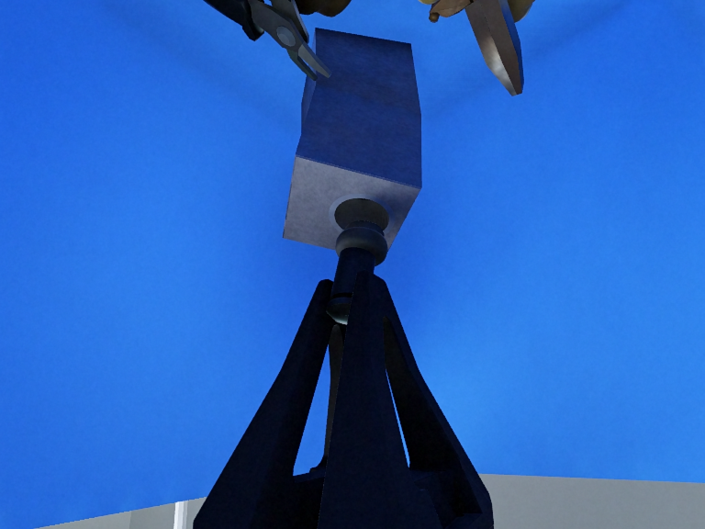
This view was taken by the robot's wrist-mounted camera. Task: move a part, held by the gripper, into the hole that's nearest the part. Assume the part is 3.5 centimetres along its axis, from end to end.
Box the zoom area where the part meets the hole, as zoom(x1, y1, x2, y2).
zoom(290, 140, 440, 290)
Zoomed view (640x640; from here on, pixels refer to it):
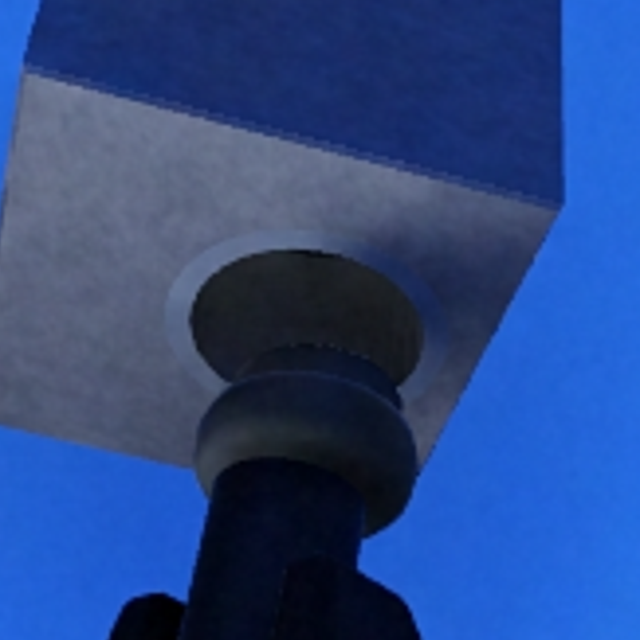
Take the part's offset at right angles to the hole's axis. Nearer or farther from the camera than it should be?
nearer
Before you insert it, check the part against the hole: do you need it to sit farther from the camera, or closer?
Farther
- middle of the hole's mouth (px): (306, 333)
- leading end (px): (317, 391)
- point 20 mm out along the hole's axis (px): (286, 506)
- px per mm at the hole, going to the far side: 7.6
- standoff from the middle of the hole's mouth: 9 mm
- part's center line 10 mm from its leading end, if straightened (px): (308, 480)
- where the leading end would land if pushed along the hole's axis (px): (325, 320)
